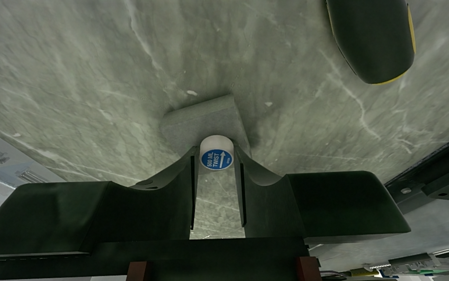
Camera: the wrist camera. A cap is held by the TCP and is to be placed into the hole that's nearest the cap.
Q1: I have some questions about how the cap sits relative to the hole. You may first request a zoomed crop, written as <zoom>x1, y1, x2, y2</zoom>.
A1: <zoom>170, 90, 270, 190</zoom>
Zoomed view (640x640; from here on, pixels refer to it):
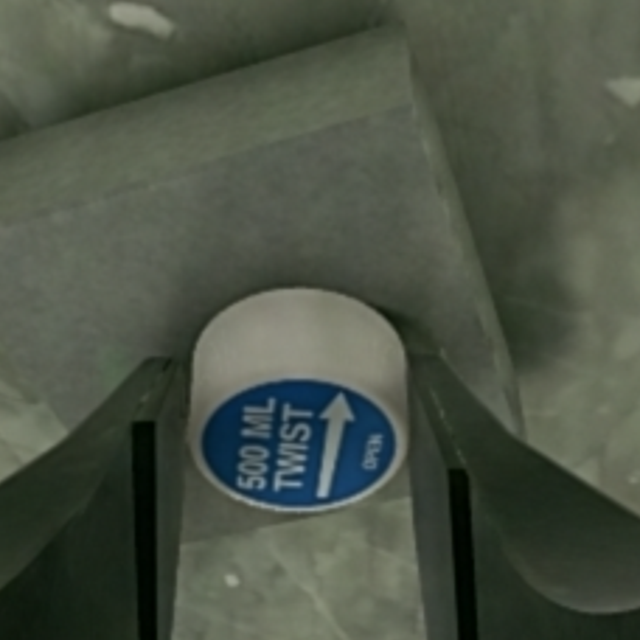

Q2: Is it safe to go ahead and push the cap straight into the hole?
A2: No. Shift the cap 6 mm right and 5 mm away from the camera. Then guide it straight in.
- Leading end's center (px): x=299, y=367
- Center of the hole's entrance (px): x=342, y=380
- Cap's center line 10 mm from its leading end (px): x=299, y=420
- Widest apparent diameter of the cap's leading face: 211 px
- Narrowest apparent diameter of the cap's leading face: 149 px
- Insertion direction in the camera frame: [-0.01, -0.68, 0.73]
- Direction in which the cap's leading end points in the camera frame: [-0.02, -0.68, 0.74]
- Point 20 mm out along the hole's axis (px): x=344, y=489
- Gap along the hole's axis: 3 mm
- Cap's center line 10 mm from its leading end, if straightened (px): x=298, y=420
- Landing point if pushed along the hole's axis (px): x=300, y=354
